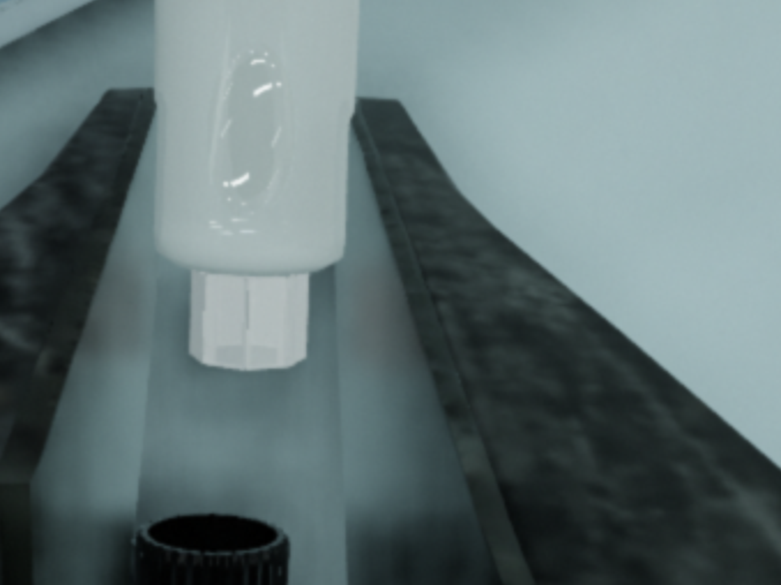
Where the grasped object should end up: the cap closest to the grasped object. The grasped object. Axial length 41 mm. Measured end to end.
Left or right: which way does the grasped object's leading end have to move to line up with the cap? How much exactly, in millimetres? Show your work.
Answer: Leading end at (247, 355), cap at (212, 532)
Gap along the axis ≈ 18.8 mm
Pushed straight in, it lands at (240, 533)
Its miss has a component of 27.7 px right
Scale that way ≈ 9.51 px/mm
Offset = 27.7 / 9.51 = 2.9 mm
Answer: Left, 2.9 mm
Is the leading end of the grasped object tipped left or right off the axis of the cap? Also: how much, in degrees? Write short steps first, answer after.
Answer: Leading end at (247, 355)
30 mm back along its center line: (256, 69)
If it were straight, that would be at (259, 71)
The difference has a component of 4.0 px left
At about 9.61 px/mm, that's 4.0 / 9.61 = 0.4 mm
Its rear end leans asin(0.4 / 30) = 1° that way, so its leading end points right
Answer: Right, 1°
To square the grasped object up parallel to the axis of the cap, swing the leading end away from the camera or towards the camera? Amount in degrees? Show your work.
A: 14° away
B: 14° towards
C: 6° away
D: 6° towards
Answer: If it were straight, the grasped object would be seen about 82° from end-on
It's seen about 76° from end-on
Its rear end leans 82 - 76 = 6° towards the camera, so its leading end points away from the camera
Answer: D
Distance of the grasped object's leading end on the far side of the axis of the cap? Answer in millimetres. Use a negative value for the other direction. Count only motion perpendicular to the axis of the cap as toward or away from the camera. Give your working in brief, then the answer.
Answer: Leading end at (247, 355), cap at (212, 532)
Gap along the axis ≈ 18.8 mm
Pushed straight in, it lands at (240, 533)
Its miss has a component of 0.1 px away from the camera
Scale that way ≈ 2.7 px/mm
Offset = 0.1 / 2.7 = 0.0 mm
Answer: 0.0
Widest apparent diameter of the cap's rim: 130 px
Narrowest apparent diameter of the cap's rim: 37 px
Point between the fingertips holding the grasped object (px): (250, 214)
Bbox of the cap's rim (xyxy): [147, 515, 278, 552]
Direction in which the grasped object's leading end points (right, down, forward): [-0.03, 0.99, 0.11]
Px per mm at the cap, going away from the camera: 2.7
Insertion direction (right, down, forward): [-0.04, 1.00, 0.00]
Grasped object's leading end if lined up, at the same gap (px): (220, 354)
